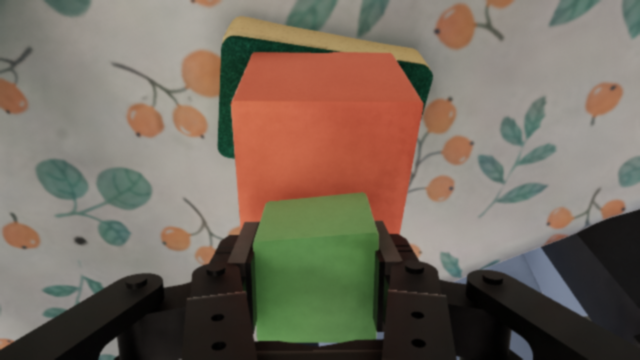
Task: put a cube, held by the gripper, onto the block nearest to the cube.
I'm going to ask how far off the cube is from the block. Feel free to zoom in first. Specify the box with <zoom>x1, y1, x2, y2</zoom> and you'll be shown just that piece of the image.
<zoom>130, 0, 490, 360</zoom>
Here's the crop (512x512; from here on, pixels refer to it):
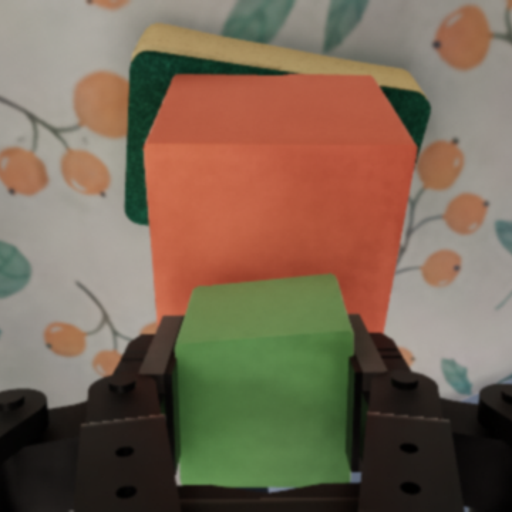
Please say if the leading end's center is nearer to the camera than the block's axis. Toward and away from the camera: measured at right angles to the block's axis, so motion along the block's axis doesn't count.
no
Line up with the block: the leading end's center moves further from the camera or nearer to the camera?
nearer
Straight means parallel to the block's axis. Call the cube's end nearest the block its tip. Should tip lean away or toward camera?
toward
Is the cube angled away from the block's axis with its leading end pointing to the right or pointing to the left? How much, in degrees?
left, 1°
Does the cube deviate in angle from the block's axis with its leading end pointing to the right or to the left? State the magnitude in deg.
left, 1°
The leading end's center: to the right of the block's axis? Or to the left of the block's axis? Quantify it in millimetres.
left, 4 mm
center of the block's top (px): (276, 264)
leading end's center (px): (264, 340)
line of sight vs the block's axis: 32°
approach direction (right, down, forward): [-0.02, -0.52, 0.86]
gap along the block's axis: 16 mm
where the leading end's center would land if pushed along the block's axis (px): (263, 305)
